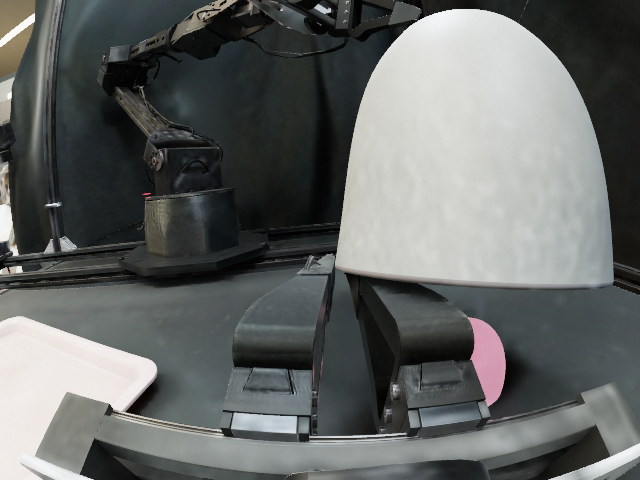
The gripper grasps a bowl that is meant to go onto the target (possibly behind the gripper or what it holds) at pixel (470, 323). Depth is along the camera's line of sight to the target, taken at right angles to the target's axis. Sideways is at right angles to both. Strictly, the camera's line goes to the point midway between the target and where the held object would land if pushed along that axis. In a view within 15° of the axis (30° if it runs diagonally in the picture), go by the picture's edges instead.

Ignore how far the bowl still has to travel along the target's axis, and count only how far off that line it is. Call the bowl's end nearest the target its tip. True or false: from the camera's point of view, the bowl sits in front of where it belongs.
True

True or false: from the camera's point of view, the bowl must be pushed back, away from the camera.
True

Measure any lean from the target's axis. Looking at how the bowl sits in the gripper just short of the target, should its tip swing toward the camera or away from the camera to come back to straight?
Its tip should swing 15° away from the camera.

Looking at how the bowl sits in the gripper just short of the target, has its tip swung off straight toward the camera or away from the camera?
Its tip has swung 15° toward the camera.

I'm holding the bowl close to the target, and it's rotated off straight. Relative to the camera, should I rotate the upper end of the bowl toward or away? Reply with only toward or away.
toward
